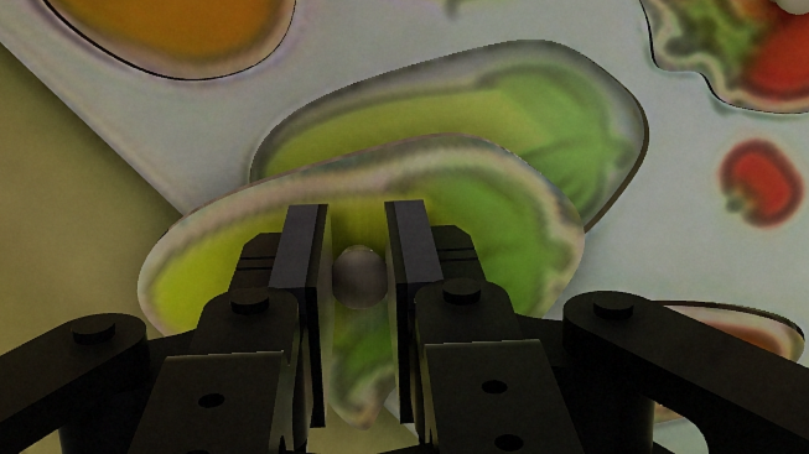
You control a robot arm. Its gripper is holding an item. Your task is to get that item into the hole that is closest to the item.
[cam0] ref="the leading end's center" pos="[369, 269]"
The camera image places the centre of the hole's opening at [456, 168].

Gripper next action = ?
Shift the item 22.2 mm right and 9.1 mm to the near side. Then guide it straight in.
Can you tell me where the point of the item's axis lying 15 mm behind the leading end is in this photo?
[372, 296]
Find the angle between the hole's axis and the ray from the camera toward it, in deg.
15°
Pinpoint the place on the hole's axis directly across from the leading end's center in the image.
[469, 191]
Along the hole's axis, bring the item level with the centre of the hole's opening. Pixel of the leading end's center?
[366, 238]
